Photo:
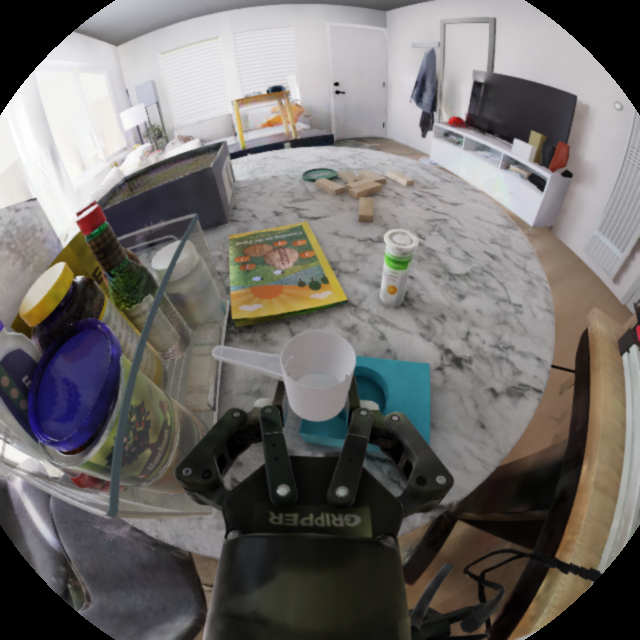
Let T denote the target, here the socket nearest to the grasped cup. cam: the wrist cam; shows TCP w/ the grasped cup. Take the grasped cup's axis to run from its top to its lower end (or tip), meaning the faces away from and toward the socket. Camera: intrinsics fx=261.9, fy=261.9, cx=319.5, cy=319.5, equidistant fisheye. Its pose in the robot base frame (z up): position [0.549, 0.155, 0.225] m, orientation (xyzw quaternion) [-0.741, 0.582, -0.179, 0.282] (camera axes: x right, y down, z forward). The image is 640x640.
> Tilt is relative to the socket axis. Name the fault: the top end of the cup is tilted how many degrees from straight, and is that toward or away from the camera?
8 degrees away from the camera

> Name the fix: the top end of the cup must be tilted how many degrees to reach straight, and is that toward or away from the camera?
8 degrees toward the camera

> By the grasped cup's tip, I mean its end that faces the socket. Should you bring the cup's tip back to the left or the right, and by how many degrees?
The right, 5°

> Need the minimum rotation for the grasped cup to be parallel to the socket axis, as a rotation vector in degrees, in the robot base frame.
[-3, -9, 0]

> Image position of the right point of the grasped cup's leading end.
[346, 396]

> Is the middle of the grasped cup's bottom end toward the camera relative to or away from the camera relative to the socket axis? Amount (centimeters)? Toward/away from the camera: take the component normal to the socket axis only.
toward, 0.4 cm

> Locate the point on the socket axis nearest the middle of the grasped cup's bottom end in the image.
[358, 390]

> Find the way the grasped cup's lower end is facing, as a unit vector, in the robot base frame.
[-0.15, 0.05, -0.99]

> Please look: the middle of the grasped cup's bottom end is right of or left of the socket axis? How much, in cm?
left, 3.1 cm

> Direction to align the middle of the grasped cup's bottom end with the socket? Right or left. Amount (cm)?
right, 3.1 cm

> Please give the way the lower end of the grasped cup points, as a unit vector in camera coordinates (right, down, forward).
[-0.02, 0.73, 0.69]

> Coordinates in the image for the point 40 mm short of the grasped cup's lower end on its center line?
[318, 364]

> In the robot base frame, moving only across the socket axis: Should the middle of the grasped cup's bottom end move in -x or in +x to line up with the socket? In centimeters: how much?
+x, 1.1 cm

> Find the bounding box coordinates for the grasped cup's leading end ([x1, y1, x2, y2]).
[287, 372, 346, 422]

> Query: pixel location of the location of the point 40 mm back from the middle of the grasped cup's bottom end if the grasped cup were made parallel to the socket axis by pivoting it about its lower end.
[312, 371]

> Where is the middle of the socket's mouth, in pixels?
[358, 393]

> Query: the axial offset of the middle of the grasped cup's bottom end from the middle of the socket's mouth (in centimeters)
0.6 cm

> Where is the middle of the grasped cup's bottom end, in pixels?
[317, 395]

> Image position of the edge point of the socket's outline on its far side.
[356, 366]

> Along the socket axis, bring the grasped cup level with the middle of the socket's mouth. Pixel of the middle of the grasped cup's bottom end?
[317, 399]

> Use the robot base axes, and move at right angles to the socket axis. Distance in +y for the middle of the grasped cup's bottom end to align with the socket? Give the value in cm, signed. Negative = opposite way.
-3.0
